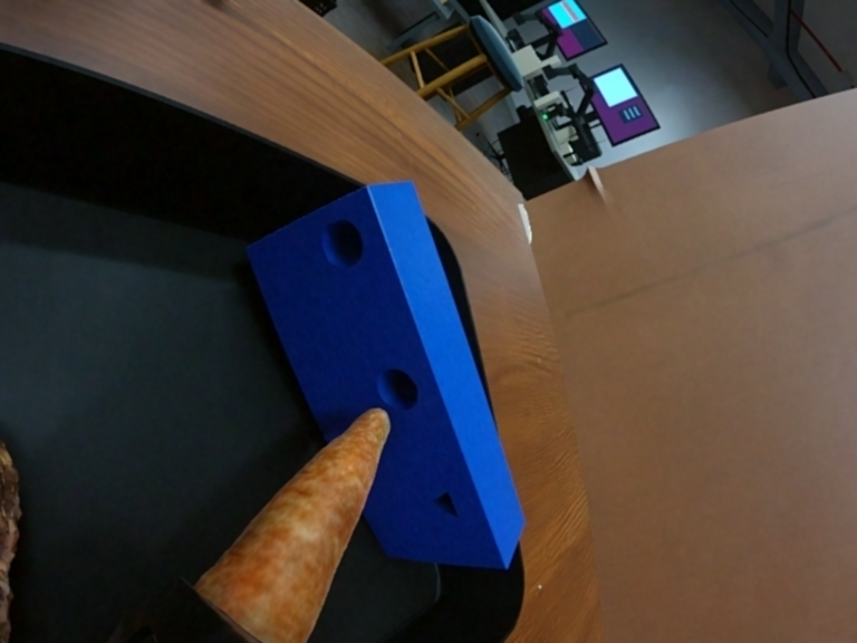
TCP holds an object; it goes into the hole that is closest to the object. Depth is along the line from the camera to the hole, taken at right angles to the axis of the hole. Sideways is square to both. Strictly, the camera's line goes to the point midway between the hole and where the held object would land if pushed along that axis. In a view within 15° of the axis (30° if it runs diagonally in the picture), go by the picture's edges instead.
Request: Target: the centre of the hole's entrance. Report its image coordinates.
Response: (396, 389)
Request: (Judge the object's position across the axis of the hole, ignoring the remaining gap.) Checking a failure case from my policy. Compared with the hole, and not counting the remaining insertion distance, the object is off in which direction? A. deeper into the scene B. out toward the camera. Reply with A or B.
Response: A
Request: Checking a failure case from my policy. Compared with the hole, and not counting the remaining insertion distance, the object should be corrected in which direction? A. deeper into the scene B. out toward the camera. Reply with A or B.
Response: B
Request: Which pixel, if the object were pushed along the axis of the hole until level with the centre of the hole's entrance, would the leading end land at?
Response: (388, 405)
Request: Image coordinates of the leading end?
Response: (381, 412)
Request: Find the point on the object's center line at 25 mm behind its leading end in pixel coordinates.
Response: (344, 472)
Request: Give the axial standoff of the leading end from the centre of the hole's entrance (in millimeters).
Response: 4.3 mm
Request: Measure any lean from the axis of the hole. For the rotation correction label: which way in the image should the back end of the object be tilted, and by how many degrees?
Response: Left, 9°
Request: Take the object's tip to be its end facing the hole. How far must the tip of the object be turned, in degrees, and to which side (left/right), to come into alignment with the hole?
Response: 9 degrees, right
